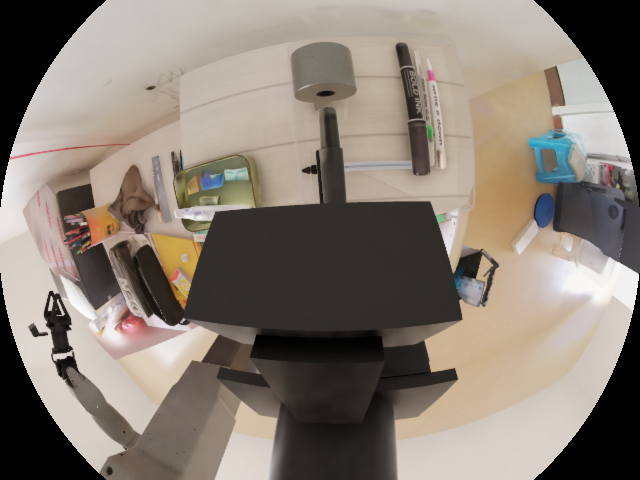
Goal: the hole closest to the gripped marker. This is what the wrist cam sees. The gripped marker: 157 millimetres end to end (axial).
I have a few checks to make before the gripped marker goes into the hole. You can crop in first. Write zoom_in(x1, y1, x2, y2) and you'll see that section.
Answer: zoom_in(280, 60, 390, 170)
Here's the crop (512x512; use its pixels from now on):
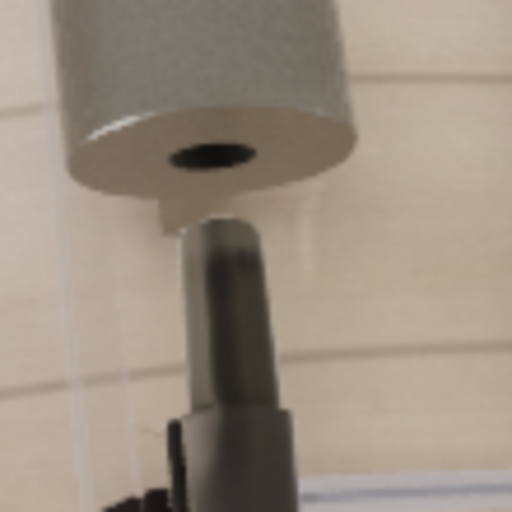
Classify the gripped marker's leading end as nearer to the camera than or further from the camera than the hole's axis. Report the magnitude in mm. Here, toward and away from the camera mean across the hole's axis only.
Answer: Unclear from this view: probably between 9.0 mm nearer and 1.0 mm further. A closer look or another angle would help.
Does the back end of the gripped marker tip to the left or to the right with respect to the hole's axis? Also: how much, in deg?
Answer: 1 deg left
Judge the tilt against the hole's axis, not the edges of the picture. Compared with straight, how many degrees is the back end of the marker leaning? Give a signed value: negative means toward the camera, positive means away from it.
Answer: -6°
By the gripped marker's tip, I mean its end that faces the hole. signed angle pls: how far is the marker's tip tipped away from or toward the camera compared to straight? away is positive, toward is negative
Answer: +6°
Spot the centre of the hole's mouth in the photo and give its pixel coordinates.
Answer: (212, 157)
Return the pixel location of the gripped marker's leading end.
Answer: (218, 225)
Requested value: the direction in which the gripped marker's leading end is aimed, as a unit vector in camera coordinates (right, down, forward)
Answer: [-0.08, -0.97, -0.21]
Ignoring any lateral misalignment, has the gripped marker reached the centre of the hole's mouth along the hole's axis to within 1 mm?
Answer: no
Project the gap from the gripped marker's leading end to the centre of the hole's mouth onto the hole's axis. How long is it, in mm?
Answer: 14.3 mm
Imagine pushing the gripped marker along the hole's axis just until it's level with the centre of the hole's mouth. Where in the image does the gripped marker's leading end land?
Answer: (208, 143)
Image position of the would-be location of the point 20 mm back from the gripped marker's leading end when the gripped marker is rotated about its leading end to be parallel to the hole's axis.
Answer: (231, 344)
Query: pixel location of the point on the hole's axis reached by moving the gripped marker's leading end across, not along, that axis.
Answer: (221, 235)
